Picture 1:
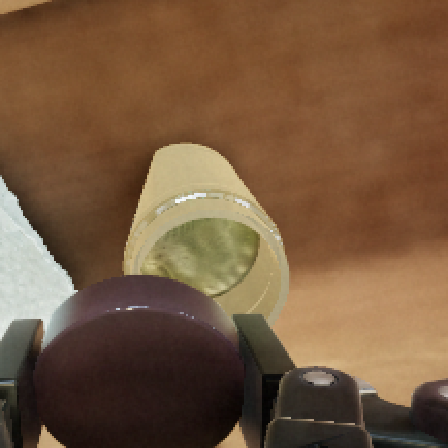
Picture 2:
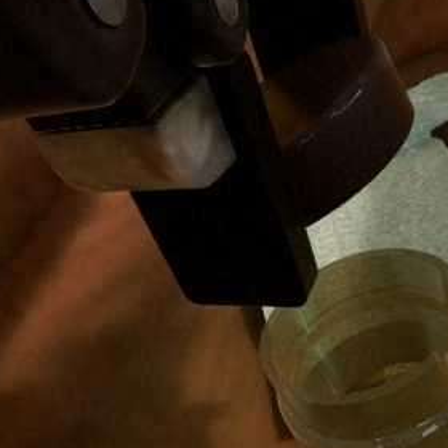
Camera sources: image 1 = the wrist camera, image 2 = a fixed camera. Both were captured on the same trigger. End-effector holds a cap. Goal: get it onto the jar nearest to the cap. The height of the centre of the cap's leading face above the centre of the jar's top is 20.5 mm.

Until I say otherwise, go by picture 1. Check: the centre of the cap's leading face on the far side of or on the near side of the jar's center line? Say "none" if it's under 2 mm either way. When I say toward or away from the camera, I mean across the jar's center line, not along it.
Far side
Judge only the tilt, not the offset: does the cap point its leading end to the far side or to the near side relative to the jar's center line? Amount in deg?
Near side, 11°
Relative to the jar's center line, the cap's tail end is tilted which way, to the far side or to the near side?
Far side
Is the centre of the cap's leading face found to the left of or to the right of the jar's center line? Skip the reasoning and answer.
Left
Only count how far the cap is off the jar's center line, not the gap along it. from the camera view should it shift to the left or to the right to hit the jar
to the right
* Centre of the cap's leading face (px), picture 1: [138, 359]
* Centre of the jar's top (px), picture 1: [209, 285]
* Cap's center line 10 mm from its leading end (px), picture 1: [139, 390]
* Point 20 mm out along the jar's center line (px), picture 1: [218, 319]
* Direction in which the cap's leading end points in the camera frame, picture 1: [0.03, -0.53, 0.85]
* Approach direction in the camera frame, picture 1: [0.05, -0.36, 0.93]
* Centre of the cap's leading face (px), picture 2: [302, 170]
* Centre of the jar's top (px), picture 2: [358, 317]
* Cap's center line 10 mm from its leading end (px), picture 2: [272, 122]
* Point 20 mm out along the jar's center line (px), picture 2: [321, 226]
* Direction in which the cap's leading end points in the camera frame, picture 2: [0.50, 0.66, 0.56]
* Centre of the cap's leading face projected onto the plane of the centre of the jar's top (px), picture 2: [337, 258]
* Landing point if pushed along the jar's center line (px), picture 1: [138, 321]
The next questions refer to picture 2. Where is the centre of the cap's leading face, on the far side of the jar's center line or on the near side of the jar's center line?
Far side
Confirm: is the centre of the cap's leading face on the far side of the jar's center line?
Yes
